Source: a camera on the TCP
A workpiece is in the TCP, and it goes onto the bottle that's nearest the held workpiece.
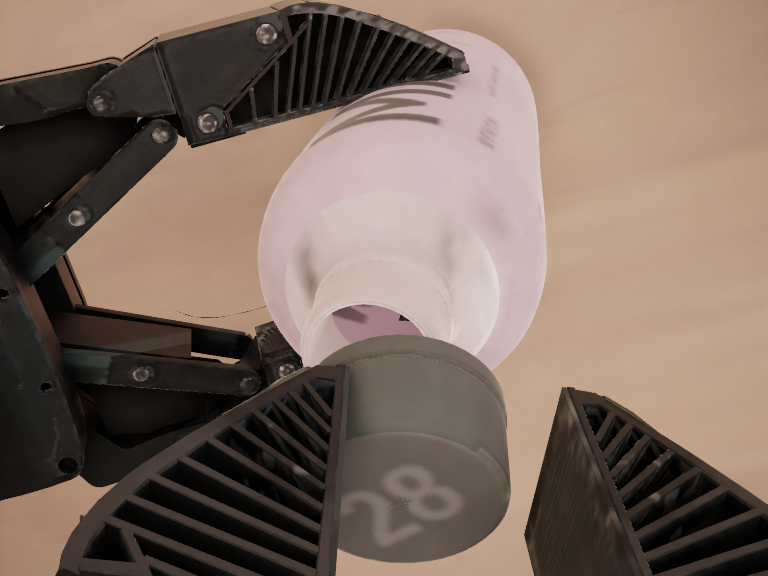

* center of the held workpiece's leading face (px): [402, 409]
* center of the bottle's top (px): [369, 360]
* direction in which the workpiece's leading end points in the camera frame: [0.03, -0.61, 0.79]
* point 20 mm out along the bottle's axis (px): [347, 430]
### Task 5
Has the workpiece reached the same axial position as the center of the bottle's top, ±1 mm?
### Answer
no
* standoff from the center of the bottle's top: 17.4 mm
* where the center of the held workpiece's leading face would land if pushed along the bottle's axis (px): [415, 350]
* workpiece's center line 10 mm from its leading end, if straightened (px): [392, 450]
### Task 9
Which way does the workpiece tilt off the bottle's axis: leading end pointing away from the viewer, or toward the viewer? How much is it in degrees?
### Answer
10 deg toward
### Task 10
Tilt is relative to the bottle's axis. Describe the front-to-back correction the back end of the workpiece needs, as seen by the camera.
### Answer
Leaning toward the camera
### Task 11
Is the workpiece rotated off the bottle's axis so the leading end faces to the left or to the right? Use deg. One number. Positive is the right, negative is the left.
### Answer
-9
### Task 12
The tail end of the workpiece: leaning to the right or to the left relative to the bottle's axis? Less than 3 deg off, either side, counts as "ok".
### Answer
right
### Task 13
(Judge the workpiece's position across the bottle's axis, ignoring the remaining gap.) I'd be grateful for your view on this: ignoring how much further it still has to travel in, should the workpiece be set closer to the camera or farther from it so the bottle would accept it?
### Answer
farther
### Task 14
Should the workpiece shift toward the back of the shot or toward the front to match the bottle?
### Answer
Toward the back
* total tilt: 13 deg
